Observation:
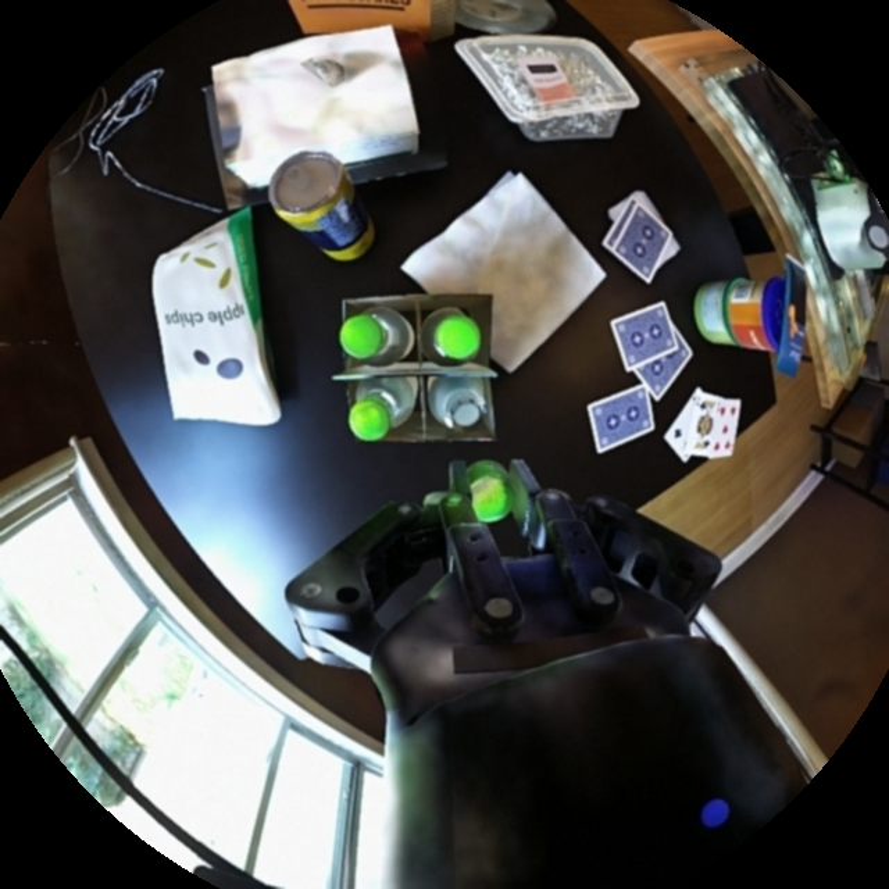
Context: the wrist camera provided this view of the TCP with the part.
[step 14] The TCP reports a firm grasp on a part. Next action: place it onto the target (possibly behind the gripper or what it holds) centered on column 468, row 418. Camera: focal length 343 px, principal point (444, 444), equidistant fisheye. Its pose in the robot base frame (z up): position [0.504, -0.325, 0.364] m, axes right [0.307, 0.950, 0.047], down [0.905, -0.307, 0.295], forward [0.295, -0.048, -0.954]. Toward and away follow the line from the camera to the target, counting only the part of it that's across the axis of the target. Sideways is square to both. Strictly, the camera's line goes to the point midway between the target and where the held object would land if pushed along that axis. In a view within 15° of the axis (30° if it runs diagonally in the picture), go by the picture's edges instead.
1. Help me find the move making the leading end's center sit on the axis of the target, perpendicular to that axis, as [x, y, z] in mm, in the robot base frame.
[-24.2, 3.9, 0.0]

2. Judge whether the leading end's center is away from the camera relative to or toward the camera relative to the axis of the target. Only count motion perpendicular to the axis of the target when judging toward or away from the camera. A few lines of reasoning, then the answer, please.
Leading end at (484, 483), target at (468, 418)
Gap along the axis ≈ 42.1 mm
Pushed straight on, it lands at (473, 456)
Its miss has a component of 36.7 px away from the camera
Scale that way ≈ 1.55 px/mm
Offset = 36.7 / 1.55 = 23.7 mm
=> away

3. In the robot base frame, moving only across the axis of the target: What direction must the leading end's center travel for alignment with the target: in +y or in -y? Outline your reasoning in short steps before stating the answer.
Move right ≈ 6.5 mm, along [-0.11, 0.99, 0.00]
Move away from the camera ≈ -23.6 mm, along [0.99, 0.11, 0.00]
y: 6.5 × 0.99 + -23.6 × 0.11 = 3.8 mm
=> +y

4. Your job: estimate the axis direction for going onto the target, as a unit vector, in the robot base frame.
[0.00, 0.00, -1.00]
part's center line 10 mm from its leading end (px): (487, 492)
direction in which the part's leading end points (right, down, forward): [-0.07, -0.34, 0.94]
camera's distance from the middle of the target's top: 20.7 cm
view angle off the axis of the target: 14°
